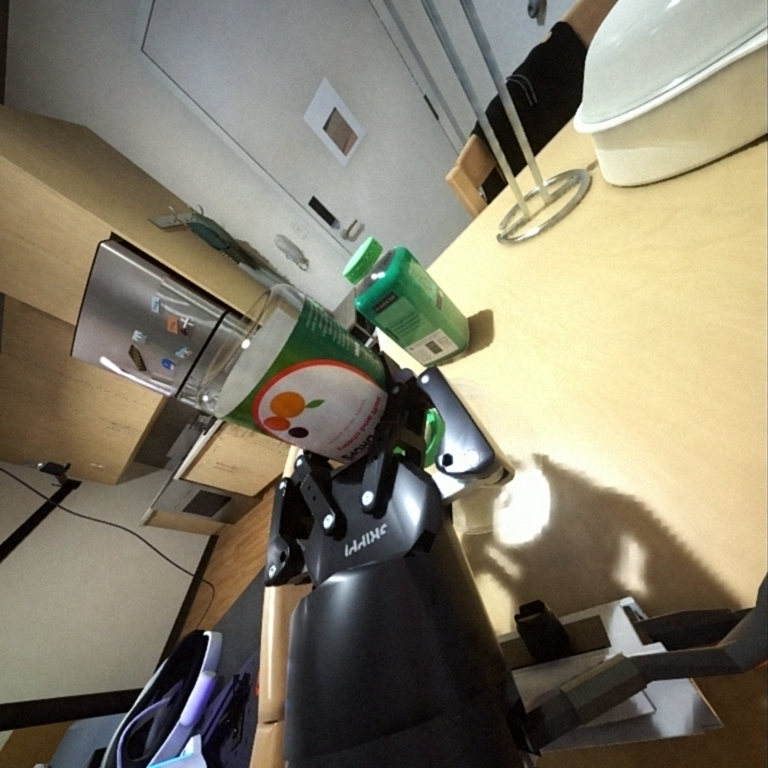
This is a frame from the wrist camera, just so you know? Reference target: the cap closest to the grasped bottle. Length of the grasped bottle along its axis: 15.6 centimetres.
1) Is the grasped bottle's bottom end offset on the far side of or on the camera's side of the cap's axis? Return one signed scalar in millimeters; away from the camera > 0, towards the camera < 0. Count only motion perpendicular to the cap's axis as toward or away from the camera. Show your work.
Leading end at (407, 438), cap at (412, 433)
Gap along the axis ≈ 5.7 mm
Pushed straight in, it lands at (411, 440)
Its miss has a component of 2.7 px towards the camera
Scale that way ≈ 0.73 px/mm
Offset = 2.7 / 0.73 = 3.7 mm
Answer: -3.7

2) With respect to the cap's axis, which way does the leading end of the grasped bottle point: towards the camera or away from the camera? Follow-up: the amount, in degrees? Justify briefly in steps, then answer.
If it were straight, the grasped bottle would be seen about 49° from end-on
It's seen about 41° from end-on
Its back end leans 49 - 41 = 8° towards the camera, so its leading end points away from the camera
Answer: away, 8 deg
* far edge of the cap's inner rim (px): (396, 424)
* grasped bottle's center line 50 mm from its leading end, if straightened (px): (366, 414)
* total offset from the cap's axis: 7.1 mm
